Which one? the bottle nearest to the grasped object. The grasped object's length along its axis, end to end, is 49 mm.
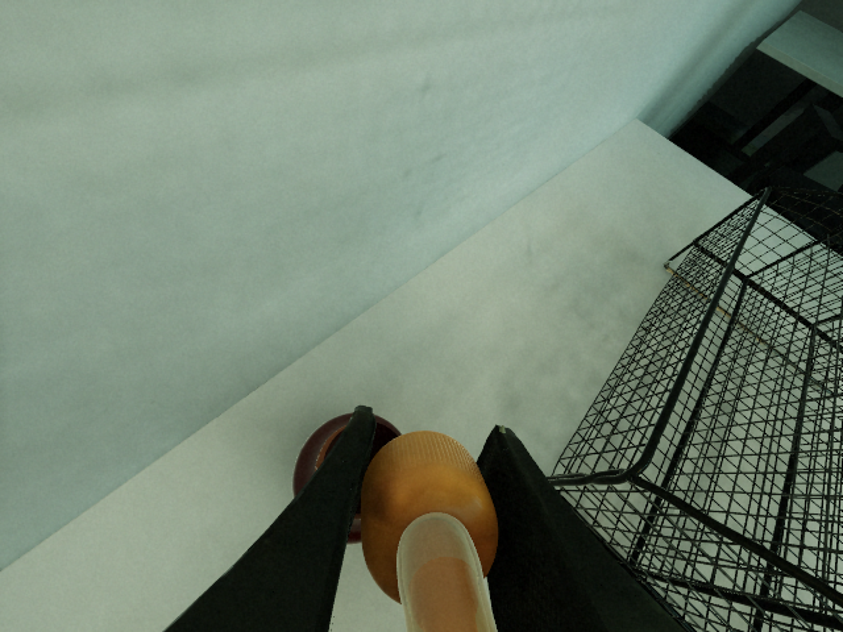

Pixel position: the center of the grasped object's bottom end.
(422, 490)
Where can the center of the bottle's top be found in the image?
(365, 464)
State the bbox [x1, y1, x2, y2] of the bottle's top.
[322, 421, 407, 513]
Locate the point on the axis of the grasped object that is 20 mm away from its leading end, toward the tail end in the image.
(432, 538)
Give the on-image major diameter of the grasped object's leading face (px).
125
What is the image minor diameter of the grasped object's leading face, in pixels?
117
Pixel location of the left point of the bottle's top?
(322, 463)
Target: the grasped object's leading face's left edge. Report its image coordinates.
(361, 487)
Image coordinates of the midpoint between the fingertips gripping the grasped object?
(427, 439)
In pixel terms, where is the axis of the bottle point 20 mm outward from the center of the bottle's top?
(372, 457)
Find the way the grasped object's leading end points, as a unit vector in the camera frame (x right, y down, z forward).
[-0.11, 0.04, 0.99]
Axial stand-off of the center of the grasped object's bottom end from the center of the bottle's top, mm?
Hard to tell when looking along the axis: about 0 to 11 mm. A look from the side would help.
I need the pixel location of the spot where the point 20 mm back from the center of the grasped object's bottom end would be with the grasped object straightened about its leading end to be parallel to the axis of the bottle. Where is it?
(443, 489)
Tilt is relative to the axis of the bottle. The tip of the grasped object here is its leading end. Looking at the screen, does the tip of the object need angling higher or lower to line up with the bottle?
Lower
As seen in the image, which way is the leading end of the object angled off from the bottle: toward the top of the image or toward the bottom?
top
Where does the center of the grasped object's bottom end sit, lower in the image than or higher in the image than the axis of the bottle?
lower
